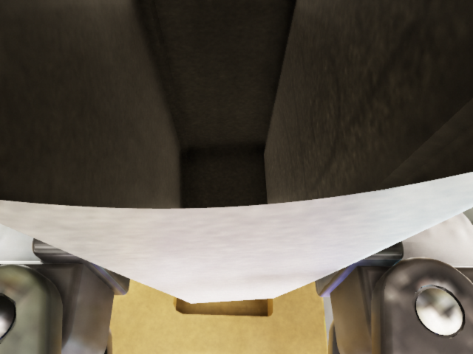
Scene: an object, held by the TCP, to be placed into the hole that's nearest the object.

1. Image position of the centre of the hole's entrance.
(226, 235)
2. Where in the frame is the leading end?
(227, 219)
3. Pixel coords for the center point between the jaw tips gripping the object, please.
(223, 90)
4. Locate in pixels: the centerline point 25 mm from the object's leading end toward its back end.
(226, 195)
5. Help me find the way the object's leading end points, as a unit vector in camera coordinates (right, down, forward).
[-0.01, 0.36, 0.93]
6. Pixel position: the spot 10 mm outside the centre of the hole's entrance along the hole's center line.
(227, 224)
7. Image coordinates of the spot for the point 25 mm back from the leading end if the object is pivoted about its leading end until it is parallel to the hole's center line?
(231, 182)
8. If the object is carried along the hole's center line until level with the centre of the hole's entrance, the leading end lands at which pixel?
(225, 236)
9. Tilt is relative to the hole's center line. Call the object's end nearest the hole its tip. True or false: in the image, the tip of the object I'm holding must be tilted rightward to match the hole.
False
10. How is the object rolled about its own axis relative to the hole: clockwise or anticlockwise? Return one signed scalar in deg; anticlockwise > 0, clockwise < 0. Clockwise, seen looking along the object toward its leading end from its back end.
5
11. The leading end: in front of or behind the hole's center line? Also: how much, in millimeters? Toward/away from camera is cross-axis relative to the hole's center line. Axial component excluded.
In front, 0.5 mm
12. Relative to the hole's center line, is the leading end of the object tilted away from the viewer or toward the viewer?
Away
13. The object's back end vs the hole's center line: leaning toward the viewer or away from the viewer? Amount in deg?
Toward, 9°
